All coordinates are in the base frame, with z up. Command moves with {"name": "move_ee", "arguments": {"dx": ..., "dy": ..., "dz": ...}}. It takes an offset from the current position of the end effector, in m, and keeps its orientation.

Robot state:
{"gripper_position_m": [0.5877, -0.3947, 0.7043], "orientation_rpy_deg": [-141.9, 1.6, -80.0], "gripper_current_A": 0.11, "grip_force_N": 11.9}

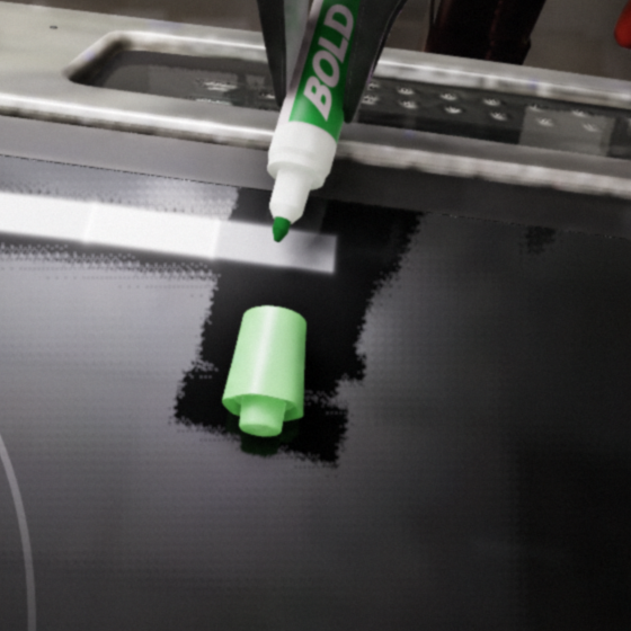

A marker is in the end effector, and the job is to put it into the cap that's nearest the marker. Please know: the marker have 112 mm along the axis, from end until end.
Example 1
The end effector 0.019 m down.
{"name": "move_ee", "arguments": {"dx": 0.0000, "dy": 0.0000, "dz": -0.0190}}
